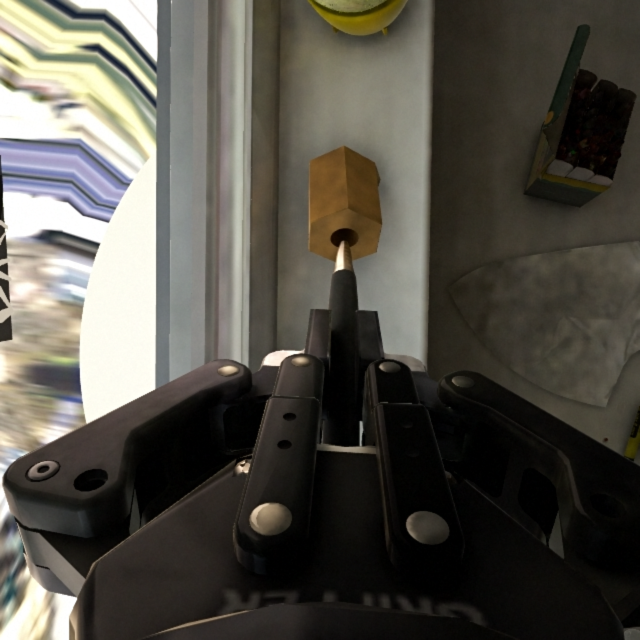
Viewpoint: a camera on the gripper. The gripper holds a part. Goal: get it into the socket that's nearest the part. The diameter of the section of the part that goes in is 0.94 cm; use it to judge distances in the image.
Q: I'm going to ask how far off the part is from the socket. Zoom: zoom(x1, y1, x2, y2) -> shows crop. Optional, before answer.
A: zoom(290, 200, 400, 310)
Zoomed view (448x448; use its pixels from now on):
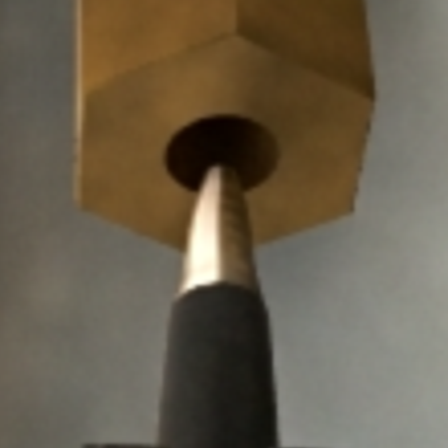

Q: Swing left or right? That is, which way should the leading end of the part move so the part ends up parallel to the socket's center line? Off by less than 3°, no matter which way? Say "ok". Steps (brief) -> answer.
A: Leading end at [221, 177]
30 mm back along its center line: [218, 363]
If it were straight, that would be at [233, 399]
The difference has a component of 13.6 px left
At about 10.19 px/mm, that's 13.6 / 10.19 = 1.3 mm
Its tail end leans asin(1.3 / 30) = 2° that way, so its leading end points right
Answer: ok

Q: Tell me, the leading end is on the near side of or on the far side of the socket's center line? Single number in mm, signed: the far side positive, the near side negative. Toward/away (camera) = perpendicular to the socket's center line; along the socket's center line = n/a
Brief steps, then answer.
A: Leading end at [221, 177], socket at [222, 156]
Gap along the axis ≈ 1.4 mm
Pushed straight in, it lands at [220, 167]
Its miss has a component of 11.3 px to the far side
Scale that way ≈ 6.49 px/mm
Offset = 11.3 / 6.49 = 1.7 mm
Answer: 1.7

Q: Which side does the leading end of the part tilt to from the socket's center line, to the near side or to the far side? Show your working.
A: If it were straight, the part would be seen about 47° from end-on
It's seen about 37° from end-on
Its tail end leans 47 - 37 = 10° to the near side, so its leading end points to the far side
Answer: far side

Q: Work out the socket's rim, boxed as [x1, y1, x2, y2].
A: [164, 115, 279, 195]

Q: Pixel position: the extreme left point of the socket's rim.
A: [164, 160]

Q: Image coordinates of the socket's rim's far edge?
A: [224, 195]

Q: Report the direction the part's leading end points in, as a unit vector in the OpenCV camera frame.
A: [0.04, -0.71, 0.70]

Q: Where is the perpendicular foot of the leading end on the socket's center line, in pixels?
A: [222, 165]
